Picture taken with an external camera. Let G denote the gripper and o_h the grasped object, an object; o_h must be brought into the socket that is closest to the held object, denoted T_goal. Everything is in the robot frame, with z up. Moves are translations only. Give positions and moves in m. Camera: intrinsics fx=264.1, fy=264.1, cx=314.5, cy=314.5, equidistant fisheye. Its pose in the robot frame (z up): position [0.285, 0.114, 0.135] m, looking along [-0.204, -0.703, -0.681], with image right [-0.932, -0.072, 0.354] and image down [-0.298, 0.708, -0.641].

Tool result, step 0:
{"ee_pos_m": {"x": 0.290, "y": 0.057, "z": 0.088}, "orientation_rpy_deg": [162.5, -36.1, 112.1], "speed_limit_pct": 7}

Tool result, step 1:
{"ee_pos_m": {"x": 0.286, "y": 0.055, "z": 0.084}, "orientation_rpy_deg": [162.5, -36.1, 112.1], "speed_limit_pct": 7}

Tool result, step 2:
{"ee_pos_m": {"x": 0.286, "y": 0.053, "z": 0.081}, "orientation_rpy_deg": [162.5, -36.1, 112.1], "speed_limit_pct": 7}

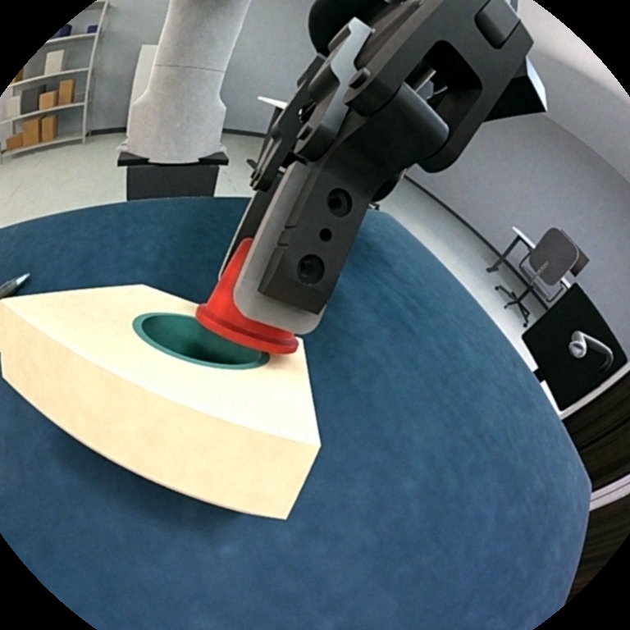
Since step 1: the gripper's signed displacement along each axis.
{"x": 0.000, "y": -0.002, "z": -0.003}
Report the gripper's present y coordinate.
0.053
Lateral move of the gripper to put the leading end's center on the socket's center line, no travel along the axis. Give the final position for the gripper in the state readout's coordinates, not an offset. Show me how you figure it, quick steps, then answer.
Now at {"x": 0.286, "y": 0.053, "z": 0.081}
Move by {"x": 0.012, "y": 0.003, "z": 0.003}
x: 0.286 + 0.012 = 0.298
y: 0.053 + 0.003 = 0.056
z: 0.081 + 0.003 = 0.084
=> {"x": 0.298, "y": 0.056, "z": 0.084}
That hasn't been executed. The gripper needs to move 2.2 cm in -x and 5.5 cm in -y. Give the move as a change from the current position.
{"x": -0.022, "y": -0.055, "z": 0.000}
